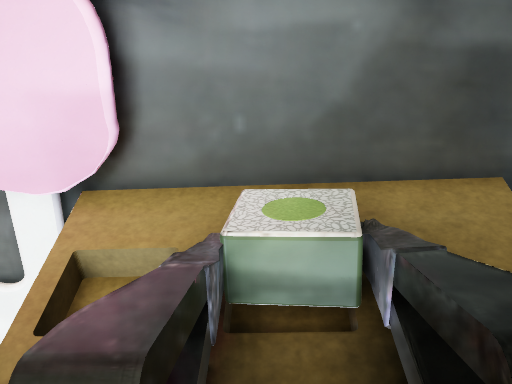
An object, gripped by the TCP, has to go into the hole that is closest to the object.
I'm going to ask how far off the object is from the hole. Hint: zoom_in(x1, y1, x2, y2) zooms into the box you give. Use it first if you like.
zoom_in(180, 114, 450, 384)
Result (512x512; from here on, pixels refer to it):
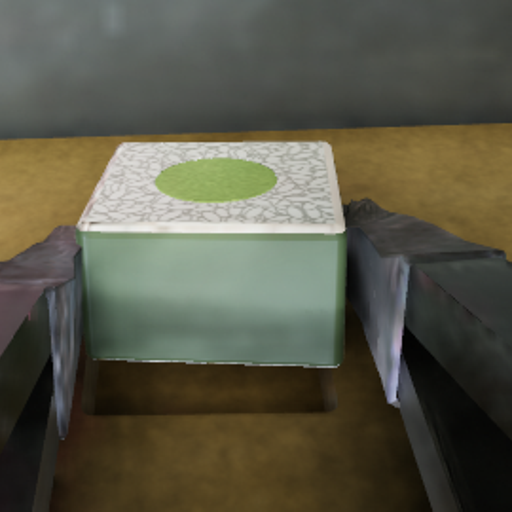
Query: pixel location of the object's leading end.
[219, 298]
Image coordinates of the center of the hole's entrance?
[205, 323]
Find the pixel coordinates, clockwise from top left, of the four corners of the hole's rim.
[97, 250], [310, 244], [339, 412], [80, 416]
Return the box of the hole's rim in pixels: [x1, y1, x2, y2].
[80, 244, 339, 416]
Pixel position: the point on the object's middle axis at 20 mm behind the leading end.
[216, 187]
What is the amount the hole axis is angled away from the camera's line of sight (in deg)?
44.8°
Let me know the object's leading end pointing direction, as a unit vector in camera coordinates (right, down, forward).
[0.05, 0.92, 0.39]
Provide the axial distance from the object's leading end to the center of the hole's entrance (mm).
5.5 mm
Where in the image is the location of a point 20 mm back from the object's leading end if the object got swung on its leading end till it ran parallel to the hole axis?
[217, 201]
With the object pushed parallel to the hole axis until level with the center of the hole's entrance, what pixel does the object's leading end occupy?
[219, 322]
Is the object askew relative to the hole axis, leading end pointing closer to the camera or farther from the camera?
Closer
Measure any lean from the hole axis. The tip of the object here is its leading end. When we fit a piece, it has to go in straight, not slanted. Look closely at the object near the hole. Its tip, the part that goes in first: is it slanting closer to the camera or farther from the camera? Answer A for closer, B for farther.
A
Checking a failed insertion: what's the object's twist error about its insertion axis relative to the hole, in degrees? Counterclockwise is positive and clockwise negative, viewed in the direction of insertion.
-5.2°
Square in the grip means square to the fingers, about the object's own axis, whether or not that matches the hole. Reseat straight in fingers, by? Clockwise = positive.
-6.7°
